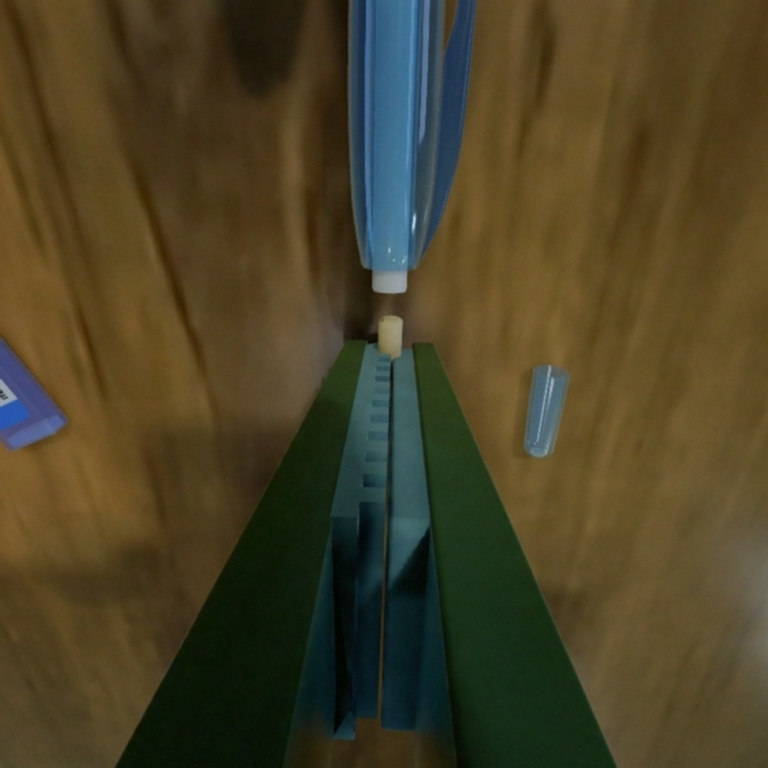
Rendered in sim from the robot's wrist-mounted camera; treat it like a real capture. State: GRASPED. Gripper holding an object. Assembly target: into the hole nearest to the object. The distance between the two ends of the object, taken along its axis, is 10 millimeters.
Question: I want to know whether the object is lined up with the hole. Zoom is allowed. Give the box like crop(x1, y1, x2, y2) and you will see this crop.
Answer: crop(300, 250, 450, 400)
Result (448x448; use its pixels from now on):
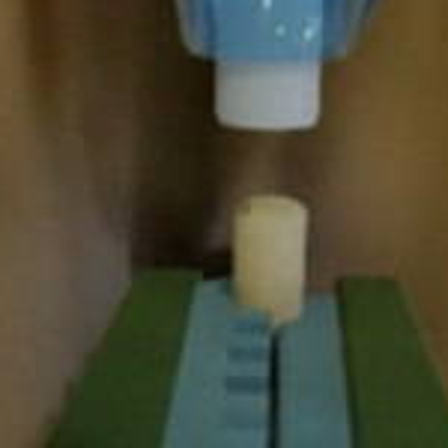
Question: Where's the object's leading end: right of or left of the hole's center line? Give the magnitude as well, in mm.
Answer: Right, 0.3 mm
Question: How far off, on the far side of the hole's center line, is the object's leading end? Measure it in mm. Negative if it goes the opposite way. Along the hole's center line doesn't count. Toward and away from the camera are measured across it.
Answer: +9.5
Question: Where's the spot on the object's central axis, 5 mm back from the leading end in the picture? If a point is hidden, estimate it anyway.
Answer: (267, 298)
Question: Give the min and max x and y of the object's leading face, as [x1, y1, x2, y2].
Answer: [235, 193, 306, 216]
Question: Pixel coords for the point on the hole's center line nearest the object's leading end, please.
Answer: (264, 253)
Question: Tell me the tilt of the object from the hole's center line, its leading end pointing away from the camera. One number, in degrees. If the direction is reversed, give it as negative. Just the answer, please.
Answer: -5.7
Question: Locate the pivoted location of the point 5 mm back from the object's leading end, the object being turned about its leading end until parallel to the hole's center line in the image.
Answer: (268, 301)
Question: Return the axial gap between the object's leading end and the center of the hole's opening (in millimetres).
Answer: 5.7 mm
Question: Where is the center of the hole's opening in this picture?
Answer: (267, 120)
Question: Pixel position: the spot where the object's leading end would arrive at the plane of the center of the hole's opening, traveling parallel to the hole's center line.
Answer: (273, 87)
